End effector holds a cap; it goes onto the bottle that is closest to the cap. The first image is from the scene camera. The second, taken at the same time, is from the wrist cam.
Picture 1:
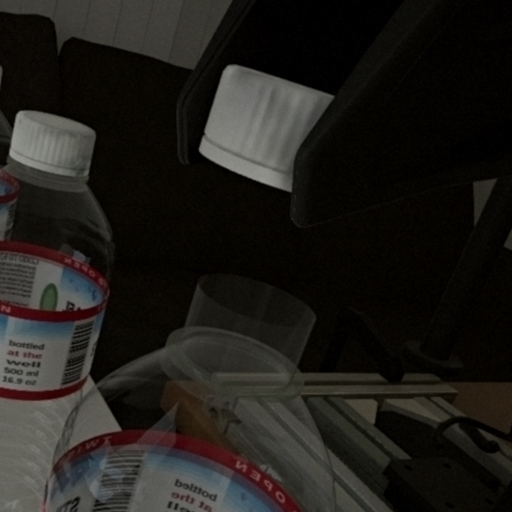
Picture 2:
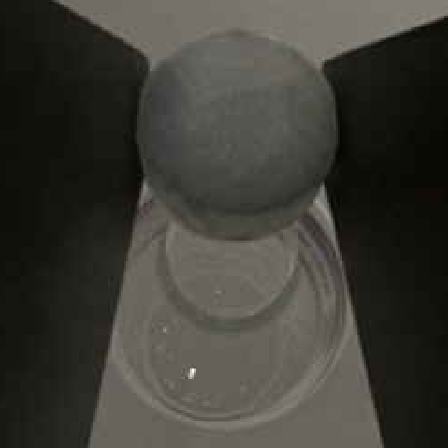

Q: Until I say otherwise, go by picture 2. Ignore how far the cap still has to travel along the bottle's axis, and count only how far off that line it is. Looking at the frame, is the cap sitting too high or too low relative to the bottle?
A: Too high
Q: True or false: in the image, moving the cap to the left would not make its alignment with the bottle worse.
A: False
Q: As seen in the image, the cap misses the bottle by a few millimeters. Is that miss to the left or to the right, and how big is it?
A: To the left, 0.9 mm
